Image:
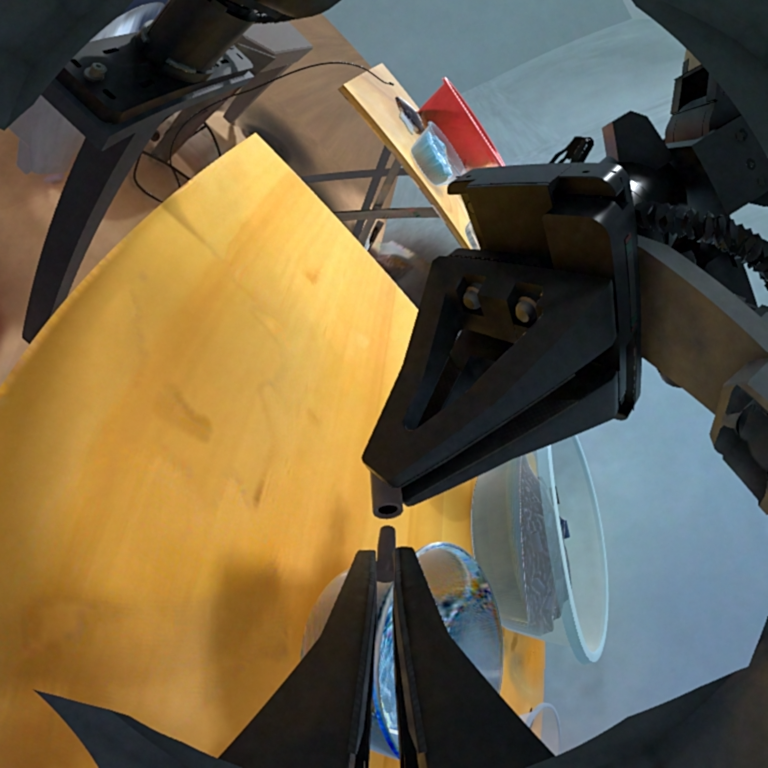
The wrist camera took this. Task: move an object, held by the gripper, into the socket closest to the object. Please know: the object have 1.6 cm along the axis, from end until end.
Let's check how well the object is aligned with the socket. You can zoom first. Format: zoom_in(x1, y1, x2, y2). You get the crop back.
zoom_in(320, 470, 460, 610)
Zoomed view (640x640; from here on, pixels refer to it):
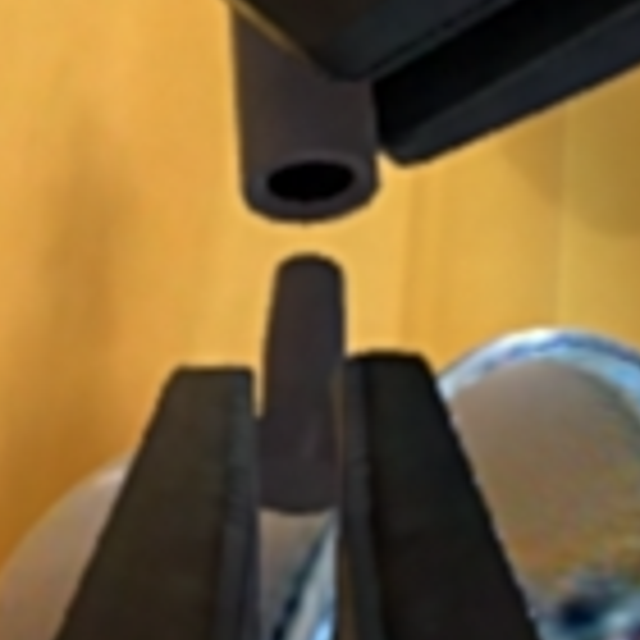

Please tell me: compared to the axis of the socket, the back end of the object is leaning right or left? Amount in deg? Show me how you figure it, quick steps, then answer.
Leading end at (309, 275)
10 mm back along its center line: (300, 403)
If it were straight, that would be at (319, 416)
The difference has a component of 17.5 px left
At about 17.07 px/mm, that's 17.5 / 17.07 = 1.0 mm
Its back end leans asin(1.0 / 10) = 6° that way, so its leading end points right
Answer: left, 6 degrees

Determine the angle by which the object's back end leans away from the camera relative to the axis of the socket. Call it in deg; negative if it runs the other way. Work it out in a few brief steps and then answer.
If it were straight, the object would be seen about 60° from end-on
It's seen about 51° from end-on
Its back end leans 60 - 51 = 9° closer to the camera, so its leading end points farther from the camera
Answer: -9

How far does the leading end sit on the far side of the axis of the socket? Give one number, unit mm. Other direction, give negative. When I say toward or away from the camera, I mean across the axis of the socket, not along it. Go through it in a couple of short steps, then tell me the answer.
Leading end at (309, 275), socket at (311, 188)
Gap along the axis ≈ 1.8 mm
Pushed straight in, it lands at (307, 250)
Its miss has a component of 61.8 px farther from the camera
Scale that way ≈ 8.51 px/mm
Offset = 61.8 / 8.51 = 7.3 mm
Answer: 7.3
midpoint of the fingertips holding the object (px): (296, 414)
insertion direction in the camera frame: [-0.05, -0.62, 0.78]
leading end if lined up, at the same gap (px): (313, 214)
